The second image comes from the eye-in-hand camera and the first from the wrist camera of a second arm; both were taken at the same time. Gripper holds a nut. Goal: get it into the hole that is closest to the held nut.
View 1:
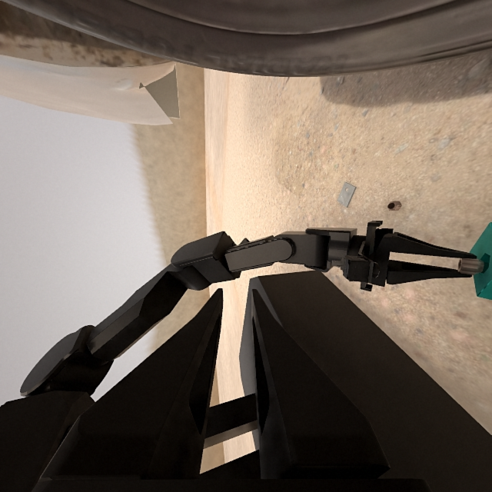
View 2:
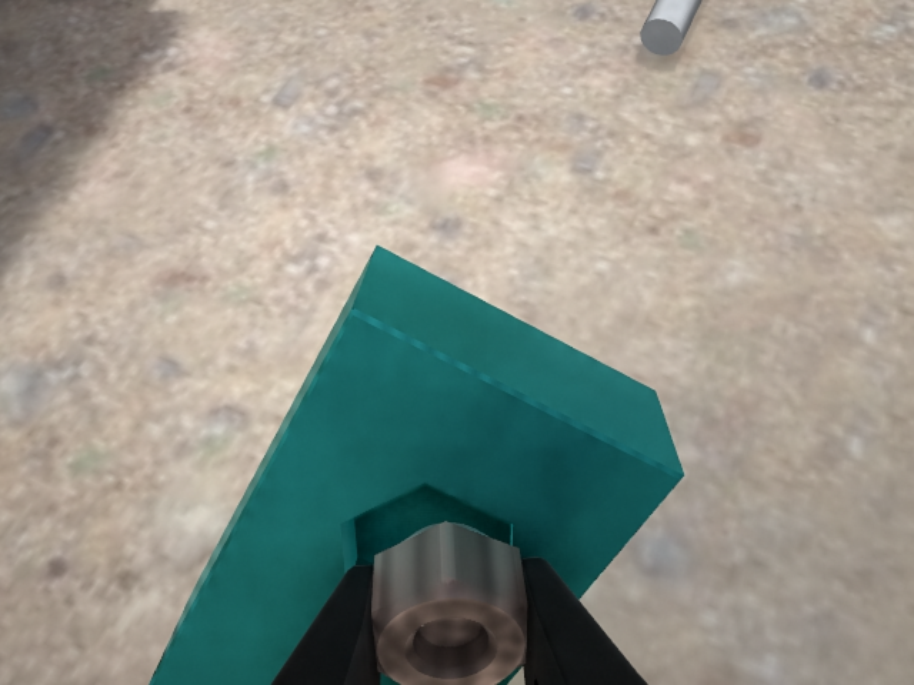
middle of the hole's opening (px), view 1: (483, 264)
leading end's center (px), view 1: (481, 266)
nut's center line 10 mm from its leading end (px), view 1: (467, 265)
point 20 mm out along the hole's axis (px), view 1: (455, 260)
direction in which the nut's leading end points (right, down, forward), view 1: [0.69, 0.12, -0.71]
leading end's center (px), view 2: (447, 556)
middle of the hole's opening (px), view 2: (427, 563)
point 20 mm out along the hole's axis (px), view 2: (414, 678)
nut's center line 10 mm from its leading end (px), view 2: (449, 613)
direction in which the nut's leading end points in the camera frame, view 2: [-0.04, -0.52, 0.86]
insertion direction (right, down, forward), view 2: [0.05, -0.45, 0.89]
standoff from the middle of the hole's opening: 1 mm
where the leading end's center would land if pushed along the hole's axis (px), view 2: (447, 553)
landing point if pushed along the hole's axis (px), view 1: (483, 267)
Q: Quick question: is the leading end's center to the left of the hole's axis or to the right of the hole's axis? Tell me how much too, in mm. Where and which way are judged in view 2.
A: right, 3 mm
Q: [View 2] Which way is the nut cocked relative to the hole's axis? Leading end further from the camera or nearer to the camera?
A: nearer
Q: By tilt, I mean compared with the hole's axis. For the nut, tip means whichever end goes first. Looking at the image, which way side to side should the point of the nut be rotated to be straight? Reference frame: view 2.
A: Right
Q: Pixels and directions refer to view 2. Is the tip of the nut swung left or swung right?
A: It's swung left.
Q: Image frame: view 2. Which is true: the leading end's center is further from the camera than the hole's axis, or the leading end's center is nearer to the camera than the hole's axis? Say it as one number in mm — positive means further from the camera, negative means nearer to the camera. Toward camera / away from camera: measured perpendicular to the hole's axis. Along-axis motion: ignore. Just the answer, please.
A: -2
